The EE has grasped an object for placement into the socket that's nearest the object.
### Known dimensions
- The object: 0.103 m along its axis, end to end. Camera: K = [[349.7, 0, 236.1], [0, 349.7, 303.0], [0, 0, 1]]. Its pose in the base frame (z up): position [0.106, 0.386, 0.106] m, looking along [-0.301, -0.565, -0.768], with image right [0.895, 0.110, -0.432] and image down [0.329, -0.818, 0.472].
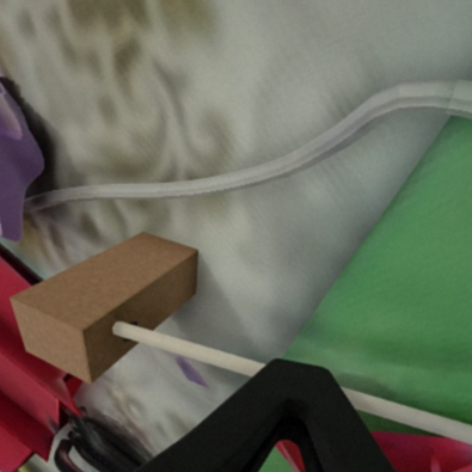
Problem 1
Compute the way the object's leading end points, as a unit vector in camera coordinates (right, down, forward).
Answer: [-0.94, -0.24, 0.25]
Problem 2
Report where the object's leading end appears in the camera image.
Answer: [115, 327]
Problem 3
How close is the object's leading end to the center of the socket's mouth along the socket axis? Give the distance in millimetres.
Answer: 0.6 mm
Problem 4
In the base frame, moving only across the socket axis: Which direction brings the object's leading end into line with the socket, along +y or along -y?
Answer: -y
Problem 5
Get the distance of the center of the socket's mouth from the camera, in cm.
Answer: 11.5 cm
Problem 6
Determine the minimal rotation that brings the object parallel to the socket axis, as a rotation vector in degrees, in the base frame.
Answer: [0, -6, -3]
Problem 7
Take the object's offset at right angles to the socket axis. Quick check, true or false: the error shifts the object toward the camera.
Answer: True
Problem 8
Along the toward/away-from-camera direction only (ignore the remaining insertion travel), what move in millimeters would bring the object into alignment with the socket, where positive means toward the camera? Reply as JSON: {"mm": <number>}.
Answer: {"mm": -9.2}
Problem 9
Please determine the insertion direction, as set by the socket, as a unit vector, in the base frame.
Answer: [-1.00, 0.00, 0.00]
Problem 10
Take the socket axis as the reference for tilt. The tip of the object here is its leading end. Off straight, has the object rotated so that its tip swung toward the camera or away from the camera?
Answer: Toward the camera
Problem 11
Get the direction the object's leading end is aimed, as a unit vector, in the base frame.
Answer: [-0.99, -0.05, 0.10]
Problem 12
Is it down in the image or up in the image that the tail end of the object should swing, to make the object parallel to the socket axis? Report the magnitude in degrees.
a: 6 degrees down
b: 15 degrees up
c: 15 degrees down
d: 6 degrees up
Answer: a
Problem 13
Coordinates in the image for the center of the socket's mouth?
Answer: [130, 331]
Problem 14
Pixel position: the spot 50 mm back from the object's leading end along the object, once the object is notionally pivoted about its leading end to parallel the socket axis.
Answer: [276, 398]
